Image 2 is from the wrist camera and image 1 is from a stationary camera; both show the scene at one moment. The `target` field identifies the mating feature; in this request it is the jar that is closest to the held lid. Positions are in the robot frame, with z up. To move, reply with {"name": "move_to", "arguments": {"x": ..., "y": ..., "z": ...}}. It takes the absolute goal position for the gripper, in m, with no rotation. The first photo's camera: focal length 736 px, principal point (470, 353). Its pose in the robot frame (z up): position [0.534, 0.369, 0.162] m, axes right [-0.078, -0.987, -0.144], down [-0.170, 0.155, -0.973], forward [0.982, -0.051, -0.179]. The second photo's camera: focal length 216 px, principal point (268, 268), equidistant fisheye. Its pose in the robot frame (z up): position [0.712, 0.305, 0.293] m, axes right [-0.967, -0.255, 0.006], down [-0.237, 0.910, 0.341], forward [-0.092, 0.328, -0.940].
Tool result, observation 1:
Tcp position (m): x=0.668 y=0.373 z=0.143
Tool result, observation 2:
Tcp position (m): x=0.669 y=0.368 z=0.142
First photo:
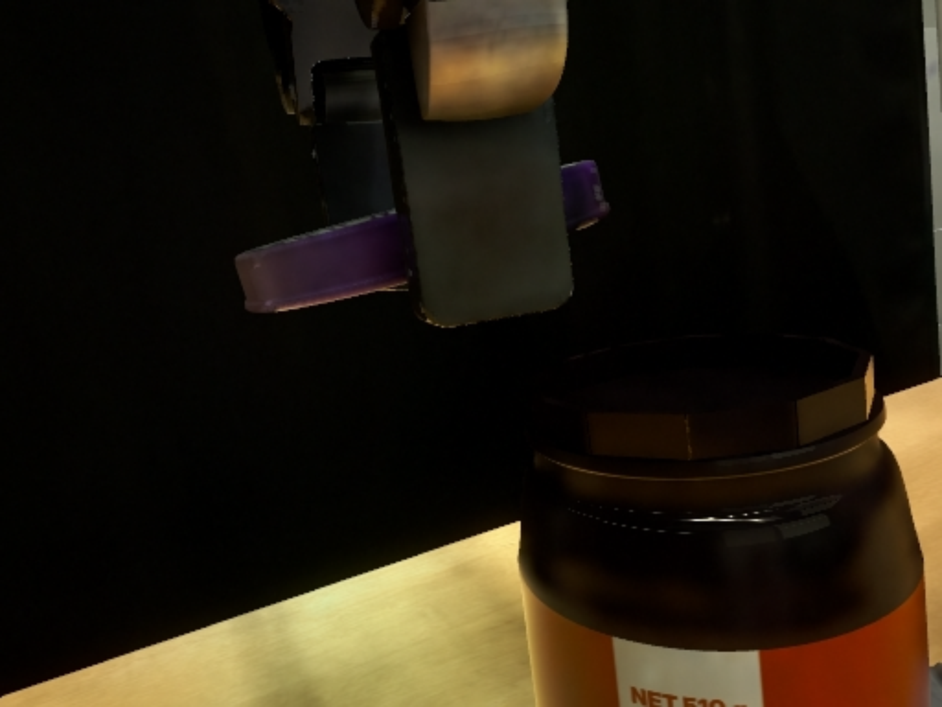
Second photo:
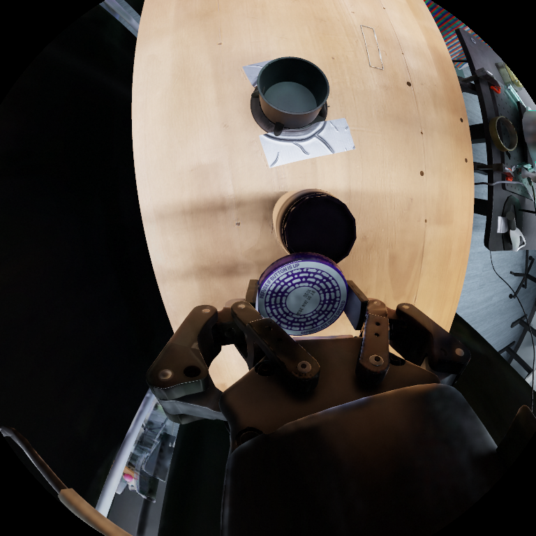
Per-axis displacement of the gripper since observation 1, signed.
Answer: x=0.001 y=-0.005 z=-0.001
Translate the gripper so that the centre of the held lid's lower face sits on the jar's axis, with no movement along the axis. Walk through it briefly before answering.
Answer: Now at x=0.669 y=0.368 z=0.142
Move by x=-0.008 y=-0.043 z=0.000
x: 0.669 - 0.008 = 0.661
y: 0.368 - 0.043 = 0.325
z: 0.142 + 0.000 = 0.142
Answer: {"name": "move_to", "arguments": {"x": 0.661, "y": 0.325, "z": 0.142}}
